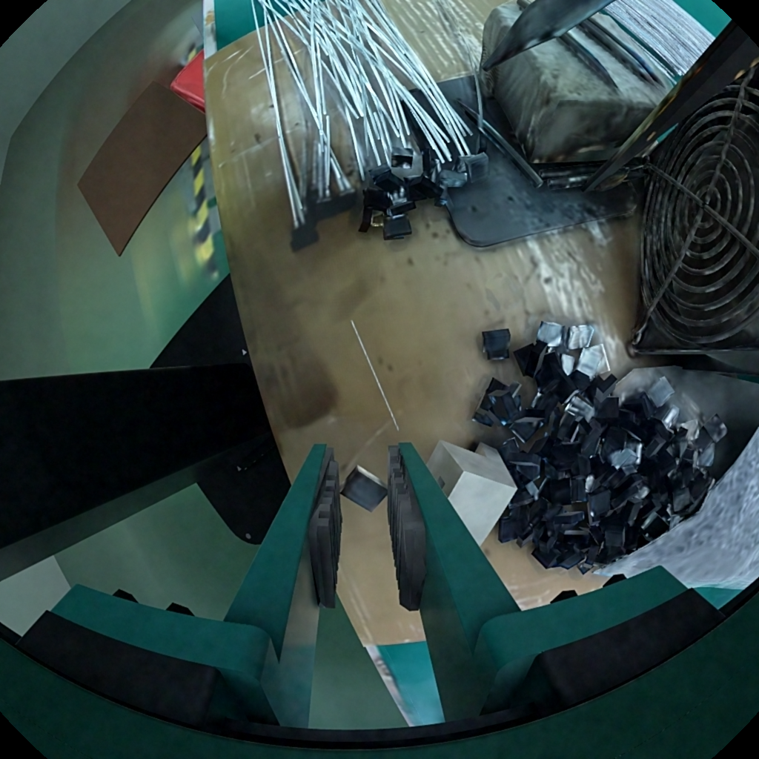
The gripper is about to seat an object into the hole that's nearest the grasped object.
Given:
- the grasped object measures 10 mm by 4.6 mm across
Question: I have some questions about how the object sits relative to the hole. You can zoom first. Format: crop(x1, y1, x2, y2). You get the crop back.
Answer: crop(320, 430, 480, 590)
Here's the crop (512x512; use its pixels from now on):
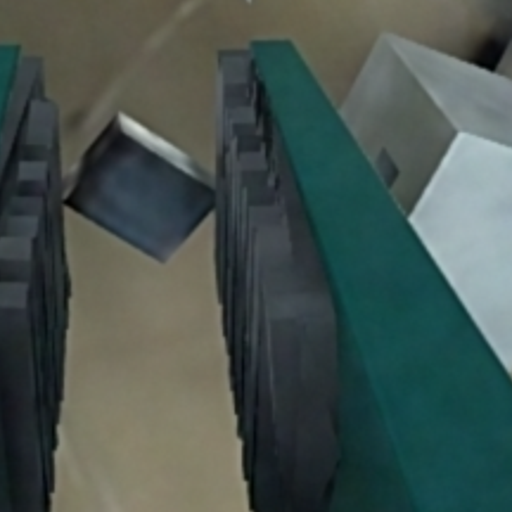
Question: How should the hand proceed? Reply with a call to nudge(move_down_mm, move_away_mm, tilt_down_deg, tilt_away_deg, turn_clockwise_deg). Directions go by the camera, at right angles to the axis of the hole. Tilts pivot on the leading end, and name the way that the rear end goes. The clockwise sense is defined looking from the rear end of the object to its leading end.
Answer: nudge(-7.6, -0.2, 13, 5, 1)
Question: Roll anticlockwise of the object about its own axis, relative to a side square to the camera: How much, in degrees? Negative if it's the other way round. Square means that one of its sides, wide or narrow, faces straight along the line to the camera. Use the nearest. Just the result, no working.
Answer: -21
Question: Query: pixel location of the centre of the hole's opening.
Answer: [367, 201]
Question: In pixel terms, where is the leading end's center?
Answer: [191, 219]
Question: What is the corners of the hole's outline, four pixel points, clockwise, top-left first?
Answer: [383, 146], [400, 172], [350, 256], [336, 228]
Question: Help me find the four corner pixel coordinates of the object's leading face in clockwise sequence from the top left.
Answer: [217, 175], [224, 196], [163, 264], [159, 241]
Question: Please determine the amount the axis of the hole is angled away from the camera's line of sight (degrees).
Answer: 62
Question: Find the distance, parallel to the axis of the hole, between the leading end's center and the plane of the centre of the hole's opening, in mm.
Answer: 18.9 mm
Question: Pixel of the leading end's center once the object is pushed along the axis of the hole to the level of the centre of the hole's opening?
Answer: [345, 266]
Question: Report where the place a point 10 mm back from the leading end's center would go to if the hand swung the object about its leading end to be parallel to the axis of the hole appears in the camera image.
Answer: [102, 190]
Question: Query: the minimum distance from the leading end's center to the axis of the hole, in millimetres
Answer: 7.6
